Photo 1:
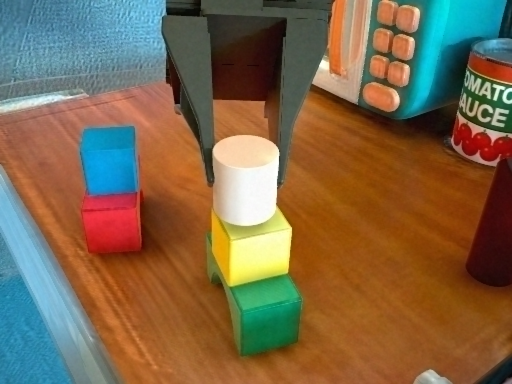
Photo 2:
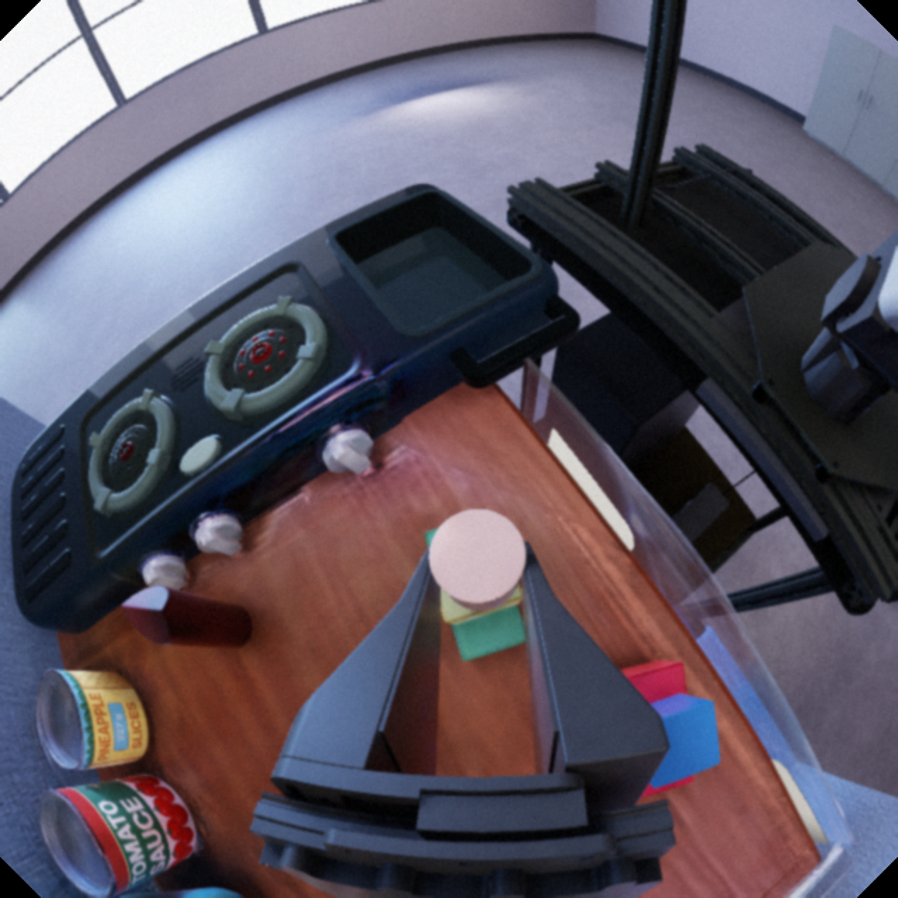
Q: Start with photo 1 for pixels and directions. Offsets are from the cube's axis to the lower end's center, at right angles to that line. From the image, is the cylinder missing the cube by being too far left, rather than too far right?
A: Yes
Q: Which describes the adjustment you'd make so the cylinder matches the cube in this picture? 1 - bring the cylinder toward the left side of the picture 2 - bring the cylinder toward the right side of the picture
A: 2
